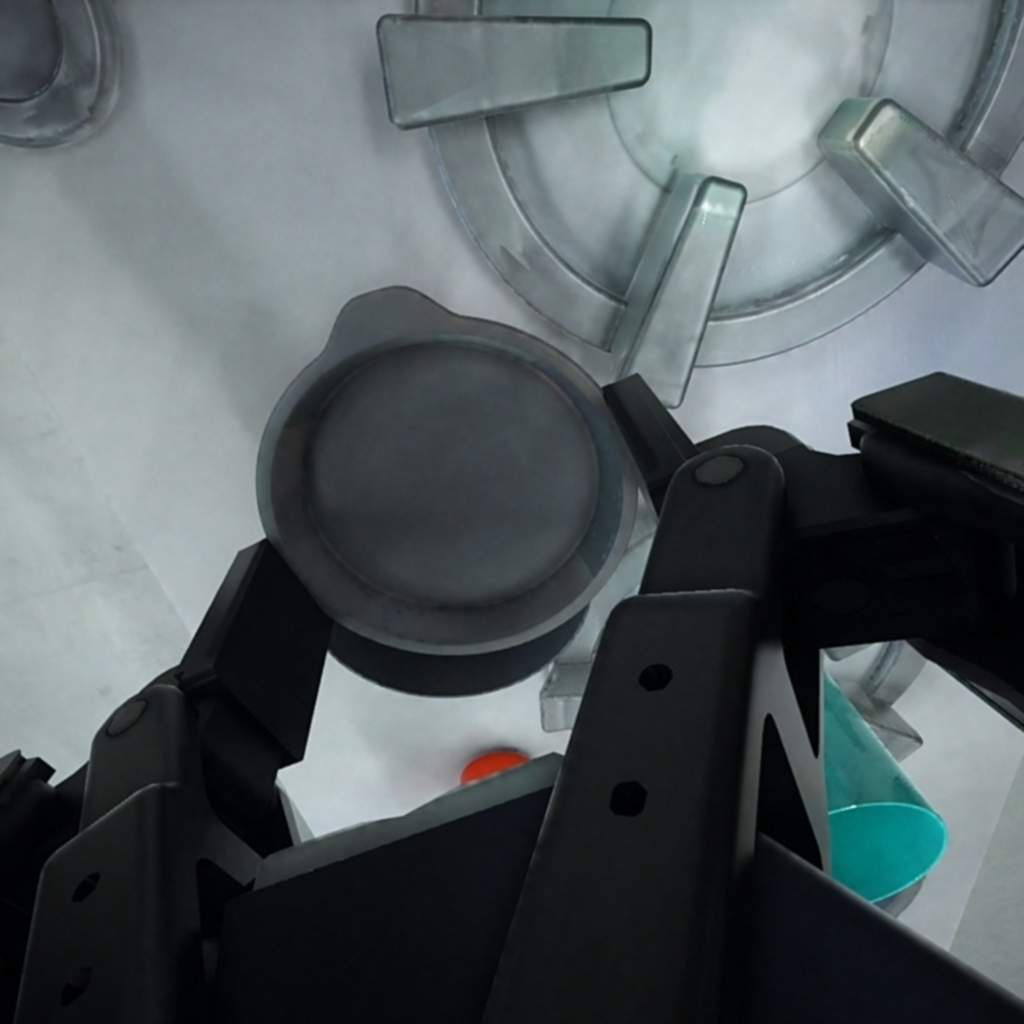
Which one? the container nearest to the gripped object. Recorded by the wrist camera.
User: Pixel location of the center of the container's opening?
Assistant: [448, 597]
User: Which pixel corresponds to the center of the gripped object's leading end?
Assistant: [452, 486]
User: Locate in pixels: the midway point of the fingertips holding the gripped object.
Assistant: [456, 491]
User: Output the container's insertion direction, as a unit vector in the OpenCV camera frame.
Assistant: [-0.07, -0.53, 0.84]
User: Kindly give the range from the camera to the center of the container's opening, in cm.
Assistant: 14.1 cm
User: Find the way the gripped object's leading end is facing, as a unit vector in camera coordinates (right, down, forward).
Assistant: [-0.04, -0.48, 0.88]
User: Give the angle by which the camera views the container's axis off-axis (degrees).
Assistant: 39
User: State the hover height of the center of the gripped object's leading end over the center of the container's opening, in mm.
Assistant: 3.1
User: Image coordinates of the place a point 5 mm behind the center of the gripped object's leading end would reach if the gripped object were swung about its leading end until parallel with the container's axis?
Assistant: [451, 499]
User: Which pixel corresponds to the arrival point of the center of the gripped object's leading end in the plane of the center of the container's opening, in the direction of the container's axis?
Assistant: [452, 478]
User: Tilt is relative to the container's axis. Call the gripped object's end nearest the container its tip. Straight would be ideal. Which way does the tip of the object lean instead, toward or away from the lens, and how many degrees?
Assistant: Away from the lens, 3°
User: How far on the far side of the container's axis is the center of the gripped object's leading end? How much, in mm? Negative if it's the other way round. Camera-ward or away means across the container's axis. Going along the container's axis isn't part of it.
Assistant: -29.1
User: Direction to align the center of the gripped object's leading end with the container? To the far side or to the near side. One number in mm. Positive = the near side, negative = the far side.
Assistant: -29.1
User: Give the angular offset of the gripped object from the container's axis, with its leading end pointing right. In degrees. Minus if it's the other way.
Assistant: 2
